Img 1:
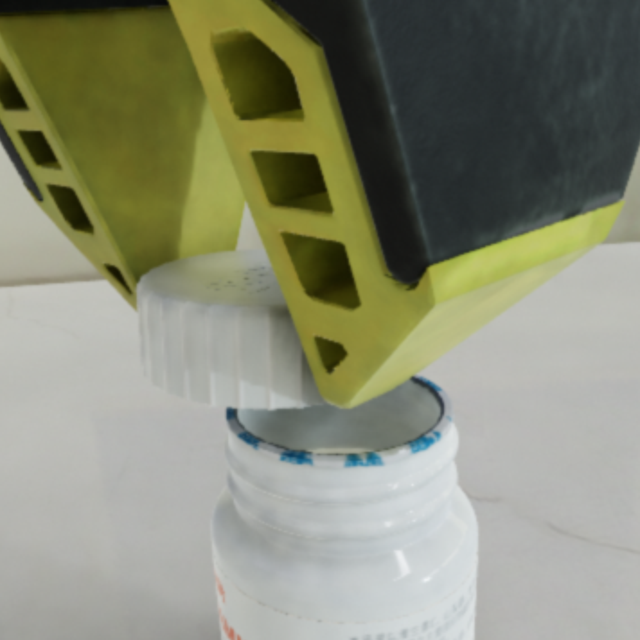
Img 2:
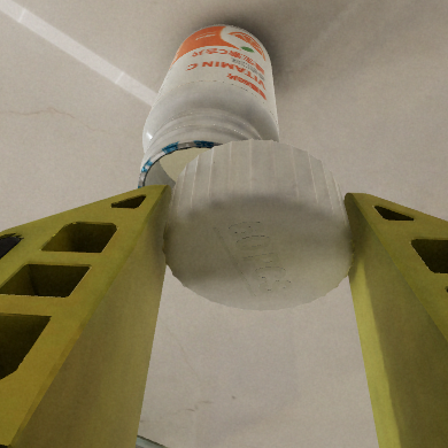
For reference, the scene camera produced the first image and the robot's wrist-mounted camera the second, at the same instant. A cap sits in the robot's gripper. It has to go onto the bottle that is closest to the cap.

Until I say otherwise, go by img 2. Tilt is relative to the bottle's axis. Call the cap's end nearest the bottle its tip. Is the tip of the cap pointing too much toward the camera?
Yes
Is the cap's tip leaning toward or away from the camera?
It's leaning toward the camera.
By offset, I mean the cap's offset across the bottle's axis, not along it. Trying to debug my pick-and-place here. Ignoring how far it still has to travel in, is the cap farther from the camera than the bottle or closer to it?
Closer
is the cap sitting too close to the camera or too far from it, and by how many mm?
too close to the camera, 3.5 mm
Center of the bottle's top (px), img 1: [336, 403]
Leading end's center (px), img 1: [266, 360]
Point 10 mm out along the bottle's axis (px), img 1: [335, 344]
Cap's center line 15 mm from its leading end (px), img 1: [264, 274]
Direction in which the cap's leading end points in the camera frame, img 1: [0.04, 0.95, 0.30]
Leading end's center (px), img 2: [255, 203]
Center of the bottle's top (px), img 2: [203, 195]
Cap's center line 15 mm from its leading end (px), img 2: [256, 259]
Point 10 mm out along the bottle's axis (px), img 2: [198, 226]
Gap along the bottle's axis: 4.2 mm
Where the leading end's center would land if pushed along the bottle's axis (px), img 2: [255, 190]
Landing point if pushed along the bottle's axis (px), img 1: [267, 383]
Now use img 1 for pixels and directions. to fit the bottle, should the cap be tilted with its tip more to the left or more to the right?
right
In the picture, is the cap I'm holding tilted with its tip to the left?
Yes
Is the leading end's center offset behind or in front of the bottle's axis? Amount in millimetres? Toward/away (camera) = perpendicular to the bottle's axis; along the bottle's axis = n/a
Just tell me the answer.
Behind, 8.8 mm
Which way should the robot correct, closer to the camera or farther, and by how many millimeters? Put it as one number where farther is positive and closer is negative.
-8.8 mm
